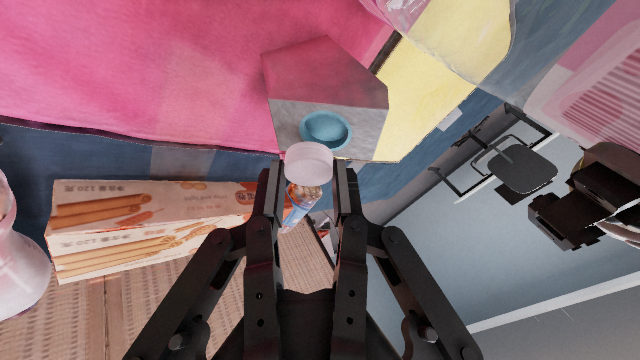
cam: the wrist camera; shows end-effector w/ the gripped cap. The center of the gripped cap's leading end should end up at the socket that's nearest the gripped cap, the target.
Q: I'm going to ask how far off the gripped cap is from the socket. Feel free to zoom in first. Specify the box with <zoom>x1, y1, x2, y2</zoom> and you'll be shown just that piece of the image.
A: <zoom>260, 90, 370, 200</zoom>
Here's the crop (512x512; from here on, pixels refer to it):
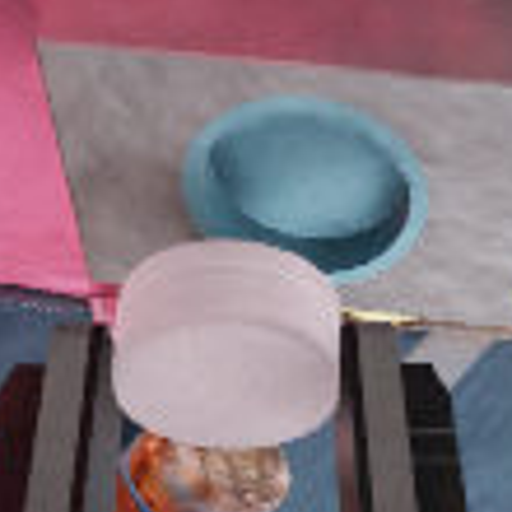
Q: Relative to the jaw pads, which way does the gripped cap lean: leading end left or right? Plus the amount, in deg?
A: Right, 2 deg
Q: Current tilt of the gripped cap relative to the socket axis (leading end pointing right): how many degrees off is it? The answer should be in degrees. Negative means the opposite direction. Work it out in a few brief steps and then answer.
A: Leading end at x=230, y=311
10 mm back along its center line: x=227, y=368
If it were straight, that would be at x=218, y=364
The difference has a component of 10.1 px right
At about 7.05 px/mm, that's 10.1 / 7.05 = 1.4 mm
Its back end leans asin(1.4 / 10) = 8° that way, so its leading end points left
Final answer: -8
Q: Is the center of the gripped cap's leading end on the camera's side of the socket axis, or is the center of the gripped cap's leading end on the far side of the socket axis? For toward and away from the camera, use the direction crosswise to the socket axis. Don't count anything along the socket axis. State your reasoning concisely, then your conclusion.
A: Leading end at x=230, y=311, socket at x=303, y=200
Gap along the axis ≈ 23.3 mm
Pushed straight in, it lands at x=255, y=202
Its miss has a component of 12.5 px away from the camera
Scale that way ≈ 4.64 px/mm
Offset = 12.5 / 4.64 = 2.7 mm
Final answer: Far side
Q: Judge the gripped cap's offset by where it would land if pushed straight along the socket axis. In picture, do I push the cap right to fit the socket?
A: Yes
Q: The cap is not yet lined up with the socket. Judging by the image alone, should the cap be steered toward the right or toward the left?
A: Toward the right
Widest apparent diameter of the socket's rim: 214 px
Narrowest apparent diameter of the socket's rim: 160 px
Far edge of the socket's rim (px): x=286, y=271
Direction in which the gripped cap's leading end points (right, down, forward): [0.01, -0.87, 0.50]
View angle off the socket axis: 43 deg
